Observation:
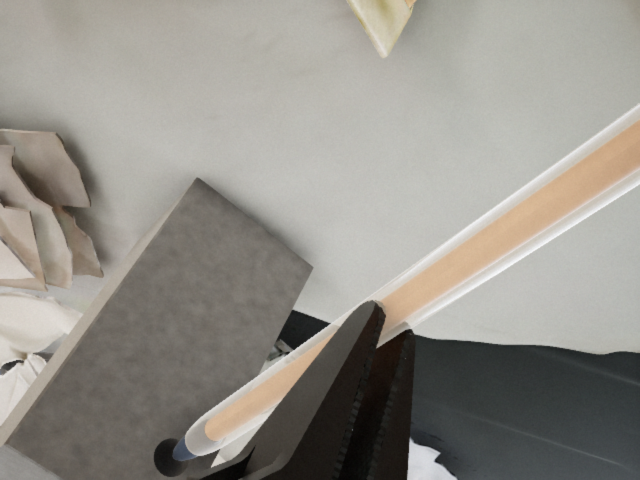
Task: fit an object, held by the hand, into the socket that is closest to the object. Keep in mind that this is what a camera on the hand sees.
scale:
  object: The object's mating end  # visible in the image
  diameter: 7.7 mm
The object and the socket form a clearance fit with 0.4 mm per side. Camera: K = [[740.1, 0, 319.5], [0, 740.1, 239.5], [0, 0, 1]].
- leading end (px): [175, 456]
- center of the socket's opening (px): [171, 457]
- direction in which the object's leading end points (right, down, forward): [-0.57, 0.49, 0.66]
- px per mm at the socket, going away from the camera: 4.2
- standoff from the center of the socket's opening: 2.9 mm
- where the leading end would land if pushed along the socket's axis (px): [170, 458]
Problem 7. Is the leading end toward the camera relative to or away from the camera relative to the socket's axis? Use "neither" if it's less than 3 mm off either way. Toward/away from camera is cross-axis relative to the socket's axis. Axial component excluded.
neither
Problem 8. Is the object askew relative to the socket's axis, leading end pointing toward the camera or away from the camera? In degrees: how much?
toward, 6°
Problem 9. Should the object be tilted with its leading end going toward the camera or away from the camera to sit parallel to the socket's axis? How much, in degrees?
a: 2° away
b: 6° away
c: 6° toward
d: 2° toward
b
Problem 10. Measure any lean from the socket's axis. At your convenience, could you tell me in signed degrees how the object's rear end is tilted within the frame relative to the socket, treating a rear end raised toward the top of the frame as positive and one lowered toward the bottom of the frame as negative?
+6°
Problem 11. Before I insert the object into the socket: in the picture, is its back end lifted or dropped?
Lifted
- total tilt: 8°
